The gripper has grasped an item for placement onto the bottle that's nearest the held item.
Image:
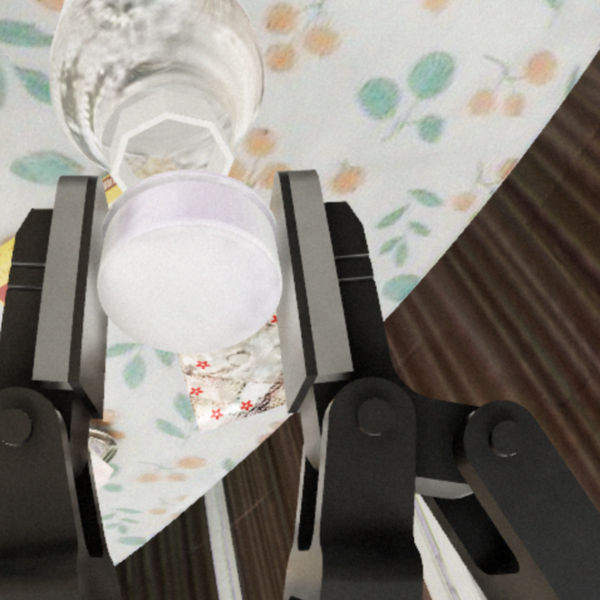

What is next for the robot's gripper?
Tilt the item's rear end 6.2 degrees to the right, pivoting on its leading end. Shift the item 1.6 mm nearer to the camera. Then push it straight on.
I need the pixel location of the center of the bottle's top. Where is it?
x=172, y=167
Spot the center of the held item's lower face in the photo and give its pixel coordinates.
x=189, y=243
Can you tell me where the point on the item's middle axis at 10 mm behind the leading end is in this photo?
x=190, y=281
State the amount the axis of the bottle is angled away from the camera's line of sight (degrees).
32.5 degrees
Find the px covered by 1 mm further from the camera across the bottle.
4.1
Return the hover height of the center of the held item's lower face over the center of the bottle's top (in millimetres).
23.1 mm
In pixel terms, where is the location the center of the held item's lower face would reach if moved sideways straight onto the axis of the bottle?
x=184, y=236
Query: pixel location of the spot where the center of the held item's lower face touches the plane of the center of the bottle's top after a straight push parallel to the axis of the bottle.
x=176, y=173
